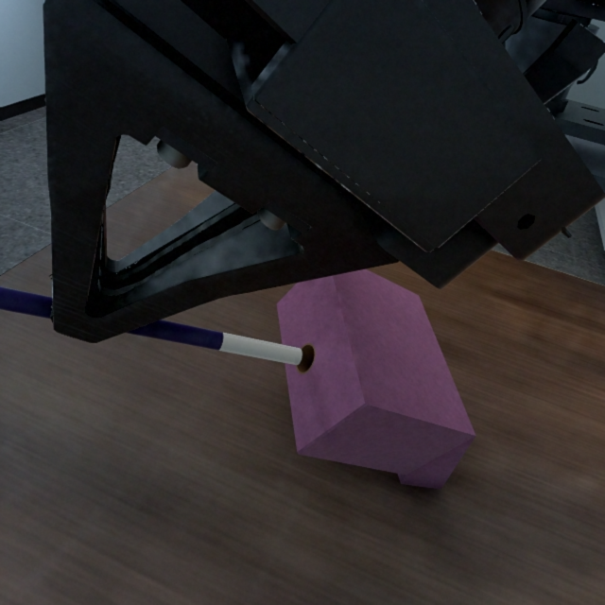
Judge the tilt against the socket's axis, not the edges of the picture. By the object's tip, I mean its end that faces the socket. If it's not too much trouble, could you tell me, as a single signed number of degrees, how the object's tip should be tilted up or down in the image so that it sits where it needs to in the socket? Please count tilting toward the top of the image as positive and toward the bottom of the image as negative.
-6°

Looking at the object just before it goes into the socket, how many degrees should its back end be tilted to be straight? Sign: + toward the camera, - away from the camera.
+6°
